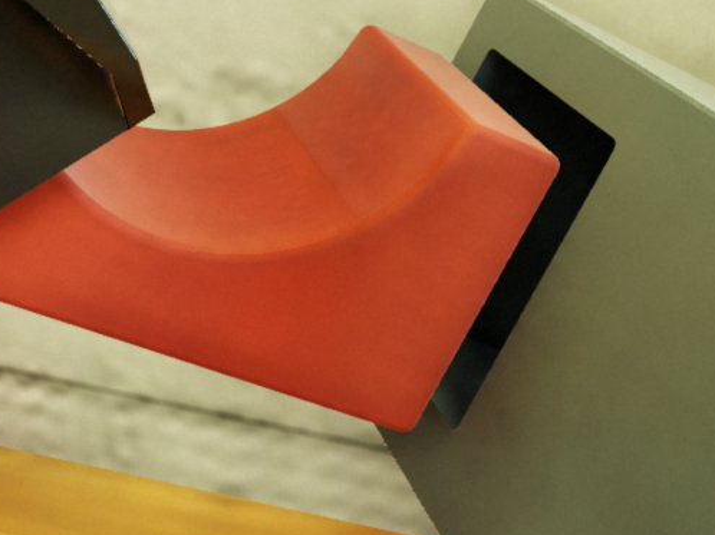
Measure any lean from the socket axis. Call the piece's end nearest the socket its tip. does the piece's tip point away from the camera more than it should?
yes
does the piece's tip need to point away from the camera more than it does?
no
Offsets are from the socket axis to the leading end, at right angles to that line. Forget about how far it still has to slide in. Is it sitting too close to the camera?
No
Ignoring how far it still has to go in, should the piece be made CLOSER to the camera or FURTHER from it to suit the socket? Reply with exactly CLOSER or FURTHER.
CLOSER
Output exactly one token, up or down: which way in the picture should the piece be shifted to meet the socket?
up
